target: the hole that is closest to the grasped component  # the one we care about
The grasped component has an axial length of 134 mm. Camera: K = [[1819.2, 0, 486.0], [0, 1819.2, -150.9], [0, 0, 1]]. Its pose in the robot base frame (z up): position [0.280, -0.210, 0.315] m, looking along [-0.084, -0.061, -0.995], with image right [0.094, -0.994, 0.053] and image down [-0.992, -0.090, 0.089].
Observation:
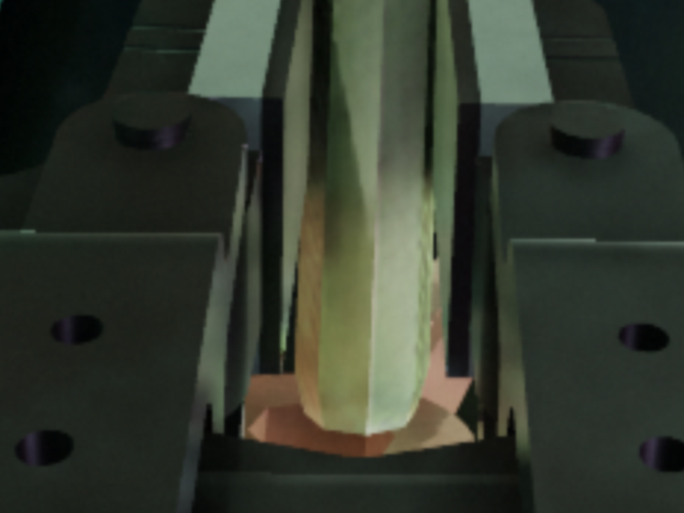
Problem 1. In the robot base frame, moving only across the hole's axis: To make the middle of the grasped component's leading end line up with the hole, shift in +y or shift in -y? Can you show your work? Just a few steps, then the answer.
Move right ≈ -3.2 mm, along [-0.02, -1.00, 0.02]
Move away from the camera ≈ -0.4 mm, along [0.00, -0.02, -1.00]
y: -3.2 × -1.0 + -0.4 × -0.02 = 3.2 mm
So: +y
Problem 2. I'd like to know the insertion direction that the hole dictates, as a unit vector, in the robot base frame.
[-1.00, 0.02, 0.00]
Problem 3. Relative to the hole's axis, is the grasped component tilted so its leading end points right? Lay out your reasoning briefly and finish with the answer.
Leading end at [360, 411]
30 mm back along its center line: [370, 78]
If it were straight, that would be at [396, 82]
The difference has a component of 26.5 px left
At about 11.38 px/mm, that's 26.5 / 11.38 = 2.3 mm
Its rear end leans asin(2.3 / 30) = 4° that way, so its leading end points right
So: Yes
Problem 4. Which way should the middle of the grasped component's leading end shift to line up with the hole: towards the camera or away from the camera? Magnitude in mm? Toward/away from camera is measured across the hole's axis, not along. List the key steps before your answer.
Leading end at [360, 411], hole at [321, 433]
Gap along the axis ≈ 2.1 mm
Pushed straight in, it lands at [358, 435]
Its miss has a component of 1.6 px away from the camera
Scale that way ≈ 4.6 px/mm
Offset = 1.6 / 4.6 = 0.3 mm
So: Towards, 0.3 mm
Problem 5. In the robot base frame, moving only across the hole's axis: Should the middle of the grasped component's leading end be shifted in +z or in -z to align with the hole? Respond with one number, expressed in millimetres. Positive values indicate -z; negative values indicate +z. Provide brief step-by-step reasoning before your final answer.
Move right ≈ -3.2 mm, along [-0.02, -1.00, 0.02]
Move away from the camera ≈ -0.4 mm, along [0.00, -0.02, -1.00]
z: -3.2 × 0.02 + -0.4 × -1.0 = 0.3 mm
So: -0.3
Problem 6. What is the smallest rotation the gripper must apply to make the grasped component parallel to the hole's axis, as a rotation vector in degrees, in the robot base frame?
[0, -2, -4]
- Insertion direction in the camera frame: [-0.11, 0.99, 0.08]
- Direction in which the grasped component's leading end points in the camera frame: [-0.03, 1.00, 0.06]
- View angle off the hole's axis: 67 degrees
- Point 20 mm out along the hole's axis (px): [345, 214]
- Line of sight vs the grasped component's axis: 69 degrees
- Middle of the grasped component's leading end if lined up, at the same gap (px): [324, 410]
